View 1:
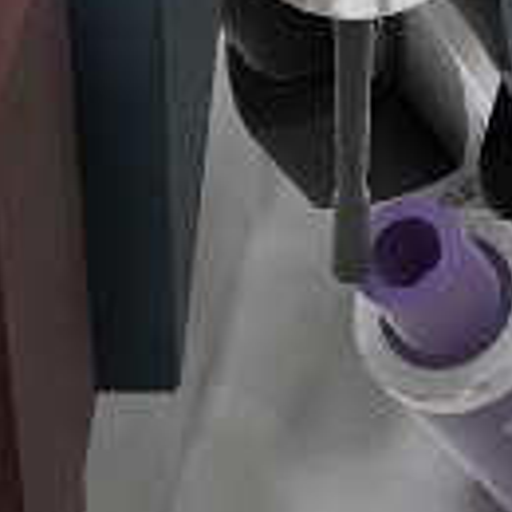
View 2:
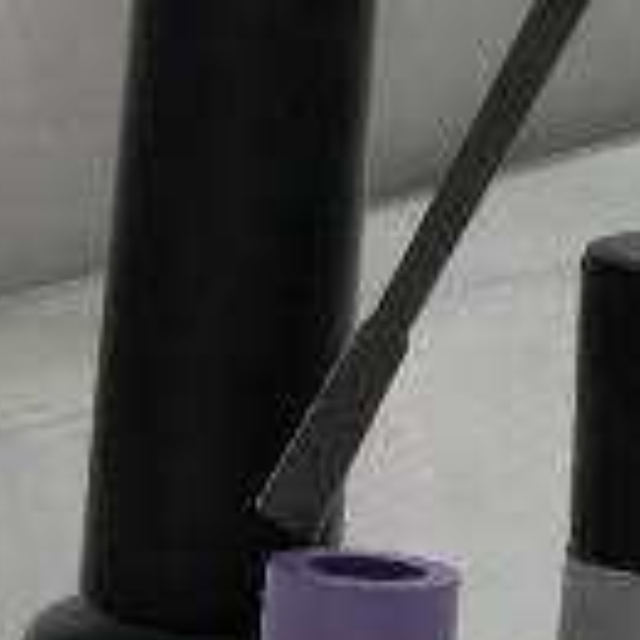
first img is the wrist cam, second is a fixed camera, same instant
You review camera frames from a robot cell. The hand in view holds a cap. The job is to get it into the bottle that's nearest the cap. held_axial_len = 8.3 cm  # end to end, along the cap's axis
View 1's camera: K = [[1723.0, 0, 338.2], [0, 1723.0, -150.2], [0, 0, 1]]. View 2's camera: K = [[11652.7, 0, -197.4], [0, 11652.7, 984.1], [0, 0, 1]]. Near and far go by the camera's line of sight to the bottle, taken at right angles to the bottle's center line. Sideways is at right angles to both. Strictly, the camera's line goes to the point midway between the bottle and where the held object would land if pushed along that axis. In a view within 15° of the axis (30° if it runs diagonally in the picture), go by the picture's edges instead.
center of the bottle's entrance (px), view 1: (405, 252)
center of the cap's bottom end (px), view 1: (351, 265)
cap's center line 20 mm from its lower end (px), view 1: (352, 145)
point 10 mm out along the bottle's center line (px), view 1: (365, 204)
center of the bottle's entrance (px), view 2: (364, 568)
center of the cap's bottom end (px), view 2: (285, 521)
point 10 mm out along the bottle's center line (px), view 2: (378, 396)
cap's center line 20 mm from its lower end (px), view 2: (449, 214)
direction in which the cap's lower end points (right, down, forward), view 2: [-0.45, 0.86, 0.24]
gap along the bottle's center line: 2 mm
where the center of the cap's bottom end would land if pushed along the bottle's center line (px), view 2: (282, 564)
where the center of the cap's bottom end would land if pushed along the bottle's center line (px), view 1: (361, 276)
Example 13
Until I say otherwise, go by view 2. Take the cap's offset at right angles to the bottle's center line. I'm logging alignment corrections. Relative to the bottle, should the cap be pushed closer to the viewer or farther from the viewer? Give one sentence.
It should be pushed farther from the viewer.
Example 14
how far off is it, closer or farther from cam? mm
closer, 1 mm
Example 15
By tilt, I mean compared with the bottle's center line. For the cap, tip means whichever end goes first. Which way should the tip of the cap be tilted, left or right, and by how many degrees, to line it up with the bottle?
Right, 23 degrees
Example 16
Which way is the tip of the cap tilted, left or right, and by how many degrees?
Left, 23 degrees
